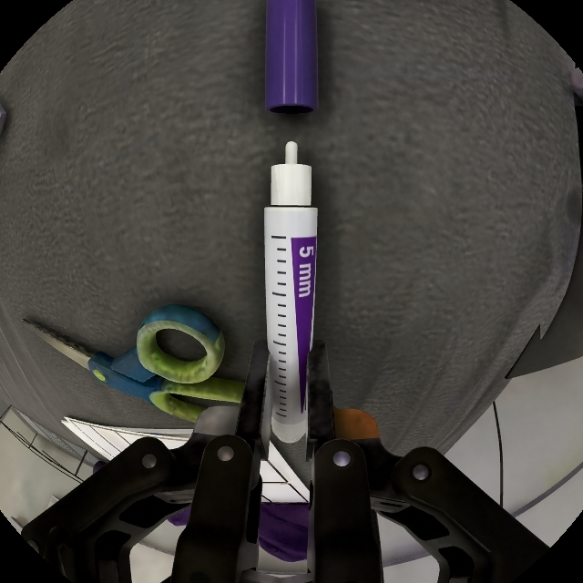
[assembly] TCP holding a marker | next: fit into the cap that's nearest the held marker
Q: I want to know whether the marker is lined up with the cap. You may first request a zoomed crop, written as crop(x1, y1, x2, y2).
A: crop(210, 90, 410, 290)
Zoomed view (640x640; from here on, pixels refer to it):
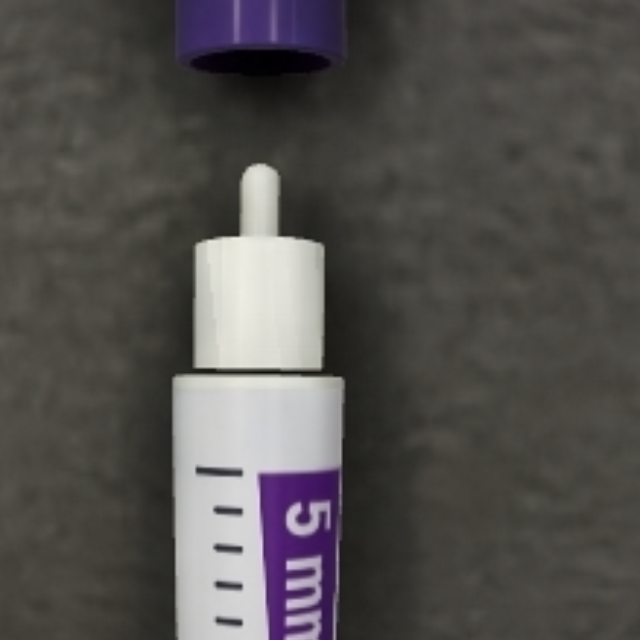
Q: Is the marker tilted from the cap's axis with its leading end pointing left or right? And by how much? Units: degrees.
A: 0.6 degrees right
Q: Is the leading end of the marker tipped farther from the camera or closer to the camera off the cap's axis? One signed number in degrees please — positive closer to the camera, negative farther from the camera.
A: -10.7
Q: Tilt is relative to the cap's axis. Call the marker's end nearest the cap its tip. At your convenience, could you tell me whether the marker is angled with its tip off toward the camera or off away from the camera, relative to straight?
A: Away
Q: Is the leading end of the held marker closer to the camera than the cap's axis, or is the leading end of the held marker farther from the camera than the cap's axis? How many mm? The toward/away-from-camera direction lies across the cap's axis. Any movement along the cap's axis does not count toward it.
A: 2 mm closer
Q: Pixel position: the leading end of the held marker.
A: (260,164)
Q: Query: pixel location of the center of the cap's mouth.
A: (260,62)
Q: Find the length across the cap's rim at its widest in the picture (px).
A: 141
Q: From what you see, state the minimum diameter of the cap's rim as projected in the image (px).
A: 26
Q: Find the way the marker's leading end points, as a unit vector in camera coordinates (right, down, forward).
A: [0.01, -0.94, -0.33]
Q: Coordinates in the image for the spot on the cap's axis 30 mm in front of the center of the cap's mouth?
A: (261,373)
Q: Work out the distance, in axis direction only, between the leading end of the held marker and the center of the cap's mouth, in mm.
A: 10
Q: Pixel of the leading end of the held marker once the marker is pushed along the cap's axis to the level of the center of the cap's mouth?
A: (260,59)
